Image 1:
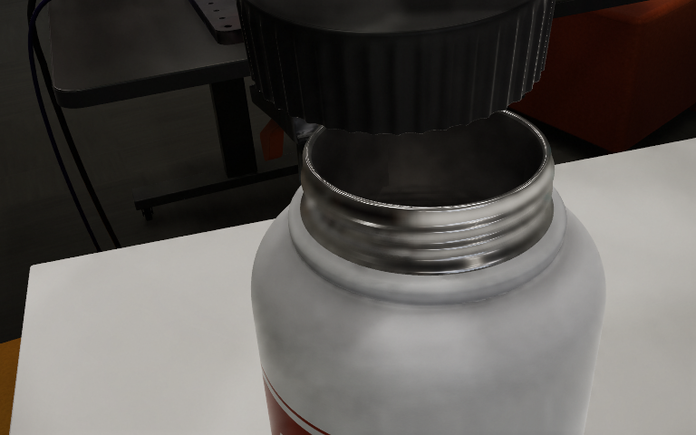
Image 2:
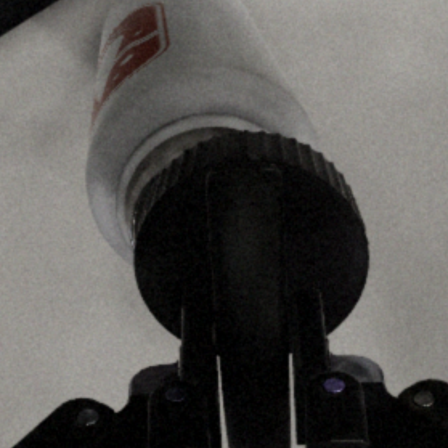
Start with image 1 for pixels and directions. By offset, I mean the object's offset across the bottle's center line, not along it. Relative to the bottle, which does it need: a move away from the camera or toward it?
toward
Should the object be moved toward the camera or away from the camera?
toward the camera
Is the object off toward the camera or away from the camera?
away from the camera
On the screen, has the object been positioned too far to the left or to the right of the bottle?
It has been positioned too far to the left.
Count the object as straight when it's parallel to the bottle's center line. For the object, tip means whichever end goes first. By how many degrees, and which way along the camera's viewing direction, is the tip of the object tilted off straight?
7° away from the camera
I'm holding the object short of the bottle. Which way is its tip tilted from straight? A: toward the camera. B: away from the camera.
B
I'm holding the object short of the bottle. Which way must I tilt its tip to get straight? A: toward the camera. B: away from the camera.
A
